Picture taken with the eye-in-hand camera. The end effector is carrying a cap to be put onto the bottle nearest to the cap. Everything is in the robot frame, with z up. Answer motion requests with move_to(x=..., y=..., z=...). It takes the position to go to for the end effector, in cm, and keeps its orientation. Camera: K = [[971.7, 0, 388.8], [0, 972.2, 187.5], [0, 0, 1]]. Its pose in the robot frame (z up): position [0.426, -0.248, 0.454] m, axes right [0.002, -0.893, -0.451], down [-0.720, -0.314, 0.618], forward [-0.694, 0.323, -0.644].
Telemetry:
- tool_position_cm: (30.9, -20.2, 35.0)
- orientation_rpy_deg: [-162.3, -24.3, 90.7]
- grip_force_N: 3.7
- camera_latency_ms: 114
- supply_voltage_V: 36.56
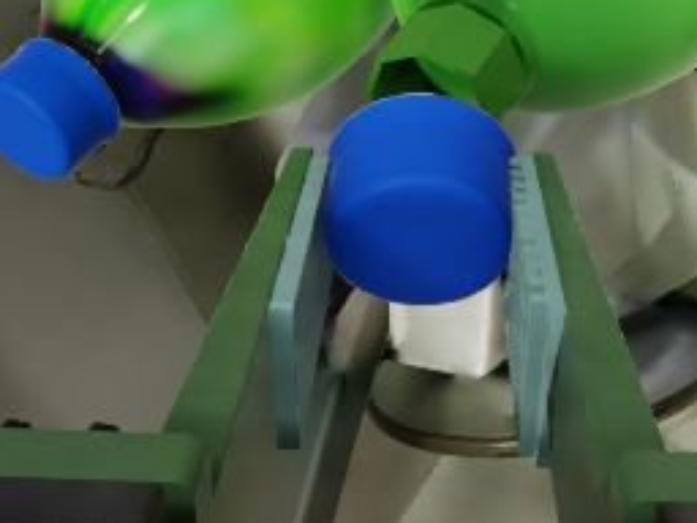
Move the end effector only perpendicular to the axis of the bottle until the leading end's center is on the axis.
move_to(x=31.1, y=-19.7, z=35.0)
